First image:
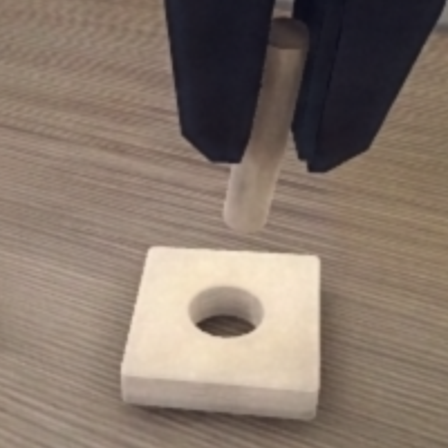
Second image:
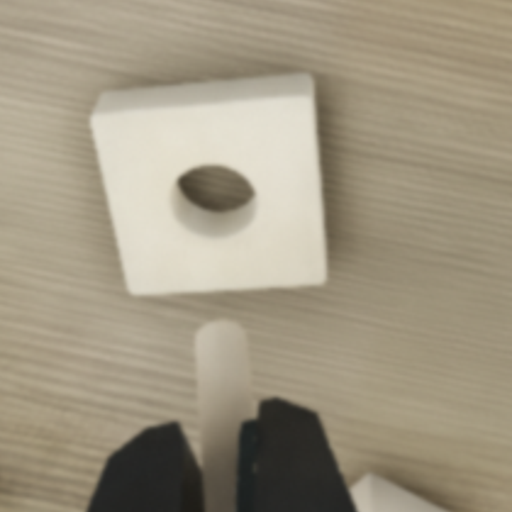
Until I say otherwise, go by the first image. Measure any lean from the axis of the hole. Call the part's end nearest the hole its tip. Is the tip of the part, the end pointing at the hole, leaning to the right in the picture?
No

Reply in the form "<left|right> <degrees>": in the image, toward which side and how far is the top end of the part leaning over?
right 6.5

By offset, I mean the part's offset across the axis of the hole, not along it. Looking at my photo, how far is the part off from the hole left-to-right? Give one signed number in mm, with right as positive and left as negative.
+3.1 mm

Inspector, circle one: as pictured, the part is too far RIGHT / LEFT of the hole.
Right

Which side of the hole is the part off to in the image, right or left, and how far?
Right, 3.1 mm

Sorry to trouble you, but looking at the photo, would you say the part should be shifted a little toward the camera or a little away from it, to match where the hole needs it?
away

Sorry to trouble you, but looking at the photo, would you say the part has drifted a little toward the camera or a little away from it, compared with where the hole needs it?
toward

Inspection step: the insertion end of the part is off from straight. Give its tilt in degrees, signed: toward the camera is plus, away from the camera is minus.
-11.0°

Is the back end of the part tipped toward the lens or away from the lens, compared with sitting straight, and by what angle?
Toward the lens, 11.0°

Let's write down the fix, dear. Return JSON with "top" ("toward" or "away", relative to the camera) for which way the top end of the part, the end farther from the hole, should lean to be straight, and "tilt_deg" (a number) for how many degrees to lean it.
{"top": "away", "tilt_deg": 11.0}
